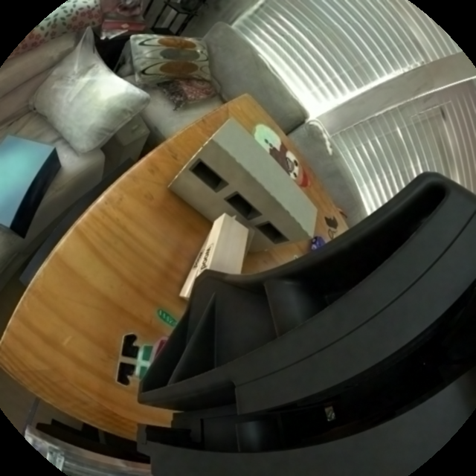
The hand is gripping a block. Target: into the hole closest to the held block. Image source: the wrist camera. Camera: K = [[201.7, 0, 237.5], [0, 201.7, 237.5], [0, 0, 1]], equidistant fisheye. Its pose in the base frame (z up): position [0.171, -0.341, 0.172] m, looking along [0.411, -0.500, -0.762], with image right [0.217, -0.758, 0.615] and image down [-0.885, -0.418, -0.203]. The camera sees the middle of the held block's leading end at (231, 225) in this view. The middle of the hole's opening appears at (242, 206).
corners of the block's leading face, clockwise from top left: (214, 220), (225, 212), (249, 229), (237, 236)
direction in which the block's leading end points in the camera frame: [0.17, -0.77, 0.61]
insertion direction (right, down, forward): [0.35, -0.80, 0.49]
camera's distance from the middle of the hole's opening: 17.1 cm
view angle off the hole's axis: 52°
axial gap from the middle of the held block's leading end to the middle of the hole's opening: 21.2 mm
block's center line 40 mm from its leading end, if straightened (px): (211, 269)
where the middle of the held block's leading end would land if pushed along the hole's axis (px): (240, 205)
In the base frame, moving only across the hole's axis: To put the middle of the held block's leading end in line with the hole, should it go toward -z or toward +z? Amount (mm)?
+z, 1.0 mm
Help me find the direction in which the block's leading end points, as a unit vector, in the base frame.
[0.97, -0.11, -0.20]
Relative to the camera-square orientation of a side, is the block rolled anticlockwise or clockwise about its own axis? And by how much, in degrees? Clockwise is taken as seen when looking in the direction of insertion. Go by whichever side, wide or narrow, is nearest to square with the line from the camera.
clockwise, 29°
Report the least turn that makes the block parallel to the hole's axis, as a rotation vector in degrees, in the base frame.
[-2, -12, -4]
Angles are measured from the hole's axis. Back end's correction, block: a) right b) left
b
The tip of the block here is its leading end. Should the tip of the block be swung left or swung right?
It should be swung right.
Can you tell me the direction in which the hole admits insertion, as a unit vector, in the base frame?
[0.98, -0.18, 0.00]
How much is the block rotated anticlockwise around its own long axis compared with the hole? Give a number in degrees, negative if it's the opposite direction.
3
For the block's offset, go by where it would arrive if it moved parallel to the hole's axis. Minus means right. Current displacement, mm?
1.9 mm
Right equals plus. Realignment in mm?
1.9 mm
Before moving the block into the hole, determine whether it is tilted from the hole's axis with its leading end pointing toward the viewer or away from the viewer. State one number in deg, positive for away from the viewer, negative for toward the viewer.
9
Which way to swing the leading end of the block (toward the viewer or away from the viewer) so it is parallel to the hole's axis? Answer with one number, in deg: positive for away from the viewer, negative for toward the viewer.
-9
